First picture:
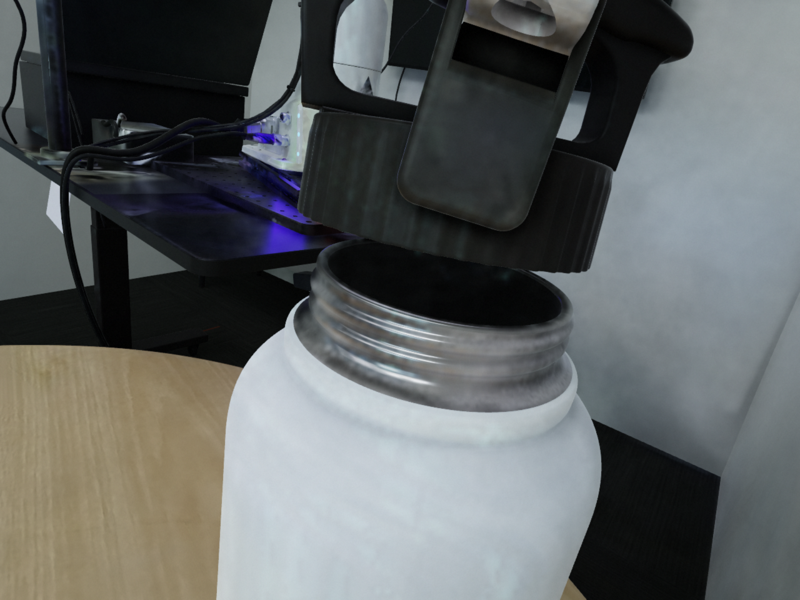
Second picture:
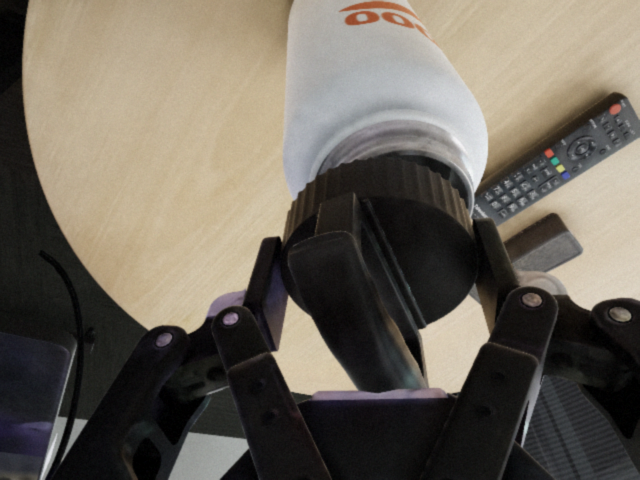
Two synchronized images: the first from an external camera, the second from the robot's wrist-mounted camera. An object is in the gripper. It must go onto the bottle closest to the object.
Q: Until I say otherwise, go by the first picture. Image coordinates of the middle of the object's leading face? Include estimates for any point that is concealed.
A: x=441, y=235

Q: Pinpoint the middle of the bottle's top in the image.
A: x=445, y=273

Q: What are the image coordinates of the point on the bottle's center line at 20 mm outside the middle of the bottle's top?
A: x=464, y=185

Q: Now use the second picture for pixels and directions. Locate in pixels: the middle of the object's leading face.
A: x=375, y=235

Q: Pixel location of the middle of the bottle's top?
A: x=398, y=215

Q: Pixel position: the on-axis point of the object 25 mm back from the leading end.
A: x=377, y=284

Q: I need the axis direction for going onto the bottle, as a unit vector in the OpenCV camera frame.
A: [-0.04, -0.66, 0.75]

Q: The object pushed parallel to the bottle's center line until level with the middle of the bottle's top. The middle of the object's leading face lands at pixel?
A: x=373, y=224

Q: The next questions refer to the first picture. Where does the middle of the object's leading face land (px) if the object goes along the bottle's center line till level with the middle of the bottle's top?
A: x=436, y=260

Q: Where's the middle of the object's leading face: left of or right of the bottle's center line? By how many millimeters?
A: left, 2.7 mm

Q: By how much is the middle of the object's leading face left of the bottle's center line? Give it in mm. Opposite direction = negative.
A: 2.7

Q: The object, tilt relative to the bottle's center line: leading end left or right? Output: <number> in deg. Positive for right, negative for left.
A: 0

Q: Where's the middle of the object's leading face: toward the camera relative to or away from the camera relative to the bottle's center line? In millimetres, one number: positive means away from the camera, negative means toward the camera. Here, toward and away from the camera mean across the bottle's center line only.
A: 9.9

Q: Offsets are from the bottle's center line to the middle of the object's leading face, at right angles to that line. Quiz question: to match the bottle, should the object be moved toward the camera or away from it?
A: Toward it

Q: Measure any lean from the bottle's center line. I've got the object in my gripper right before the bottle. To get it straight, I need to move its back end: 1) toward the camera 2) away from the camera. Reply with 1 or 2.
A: 1

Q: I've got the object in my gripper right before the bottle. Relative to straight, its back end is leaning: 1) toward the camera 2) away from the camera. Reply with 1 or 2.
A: 2
